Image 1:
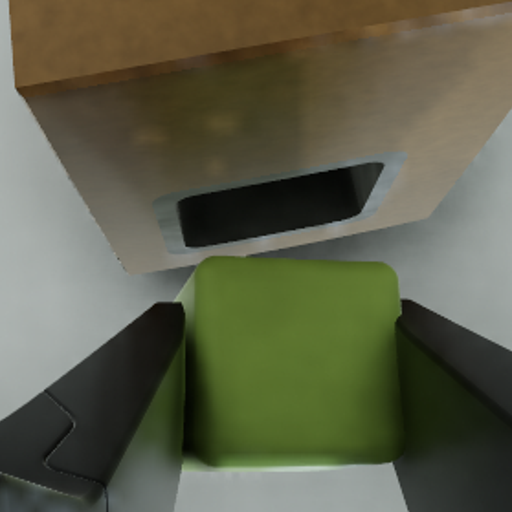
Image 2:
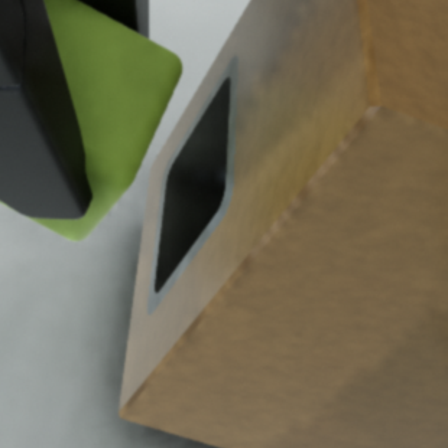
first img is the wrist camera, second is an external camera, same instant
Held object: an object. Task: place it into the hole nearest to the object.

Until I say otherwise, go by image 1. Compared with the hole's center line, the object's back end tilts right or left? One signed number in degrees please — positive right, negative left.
-10
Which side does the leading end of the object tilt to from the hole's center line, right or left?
right
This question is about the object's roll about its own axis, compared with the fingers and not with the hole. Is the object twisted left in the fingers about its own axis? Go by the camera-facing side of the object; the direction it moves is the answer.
no
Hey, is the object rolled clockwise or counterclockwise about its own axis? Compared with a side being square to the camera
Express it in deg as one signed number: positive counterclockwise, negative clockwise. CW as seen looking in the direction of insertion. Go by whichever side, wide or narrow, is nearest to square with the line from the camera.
-16
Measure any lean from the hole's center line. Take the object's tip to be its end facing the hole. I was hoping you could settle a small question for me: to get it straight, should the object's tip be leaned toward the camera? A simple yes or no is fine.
Yes
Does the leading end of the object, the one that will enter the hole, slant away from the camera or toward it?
away
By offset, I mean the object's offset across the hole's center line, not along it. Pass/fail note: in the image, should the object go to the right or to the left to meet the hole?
To the right
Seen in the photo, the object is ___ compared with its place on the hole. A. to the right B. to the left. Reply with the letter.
B
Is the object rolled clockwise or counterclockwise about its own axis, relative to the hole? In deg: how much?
13° clockwise
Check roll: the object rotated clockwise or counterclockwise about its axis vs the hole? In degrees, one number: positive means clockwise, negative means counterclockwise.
13
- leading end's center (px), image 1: (276,280)
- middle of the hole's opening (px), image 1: (277,209)
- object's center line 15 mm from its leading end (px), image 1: (279,387)
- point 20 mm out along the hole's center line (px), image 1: (306,347)
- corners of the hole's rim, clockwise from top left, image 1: (173,199), (388,158), (358,217), (186,250)
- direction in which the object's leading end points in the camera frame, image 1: [0.01, -0.87, 0.49]
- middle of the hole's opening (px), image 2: (192,184)
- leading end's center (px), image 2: (135,156)
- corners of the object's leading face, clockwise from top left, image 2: (191,57), (132,188), (81,249), (136,131)
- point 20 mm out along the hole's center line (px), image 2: (74,145)
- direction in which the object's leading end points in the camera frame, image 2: [0.88, 0.48, 0.04]
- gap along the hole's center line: 10.0 mm
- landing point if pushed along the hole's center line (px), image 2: (192,175)
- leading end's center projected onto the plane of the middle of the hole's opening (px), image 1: (262,212)
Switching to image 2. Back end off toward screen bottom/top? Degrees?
Toward screen top, 10°
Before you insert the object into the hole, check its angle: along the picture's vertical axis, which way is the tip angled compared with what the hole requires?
Down
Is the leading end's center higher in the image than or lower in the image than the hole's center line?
higher
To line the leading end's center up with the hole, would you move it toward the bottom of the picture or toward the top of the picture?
down
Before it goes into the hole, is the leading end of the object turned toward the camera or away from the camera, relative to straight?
toward
